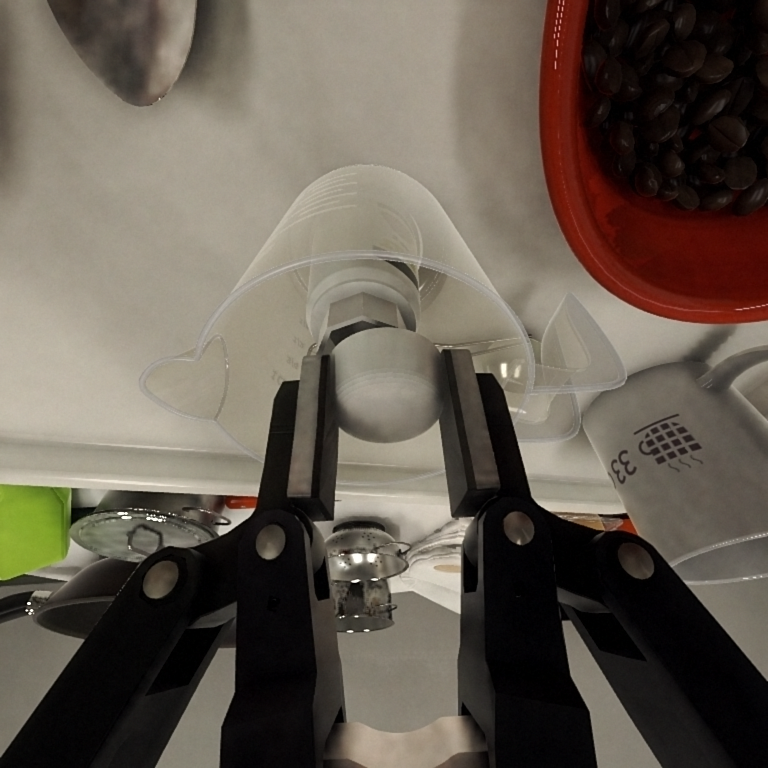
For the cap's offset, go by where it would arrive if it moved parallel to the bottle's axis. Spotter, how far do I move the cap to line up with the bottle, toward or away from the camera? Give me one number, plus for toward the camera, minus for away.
+1.9 mm

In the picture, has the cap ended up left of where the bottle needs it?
No

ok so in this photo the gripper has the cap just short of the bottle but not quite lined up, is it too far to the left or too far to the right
too far to the right

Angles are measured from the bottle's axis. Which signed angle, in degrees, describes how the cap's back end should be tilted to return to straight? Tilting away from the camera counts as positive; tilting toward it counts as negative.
-4°
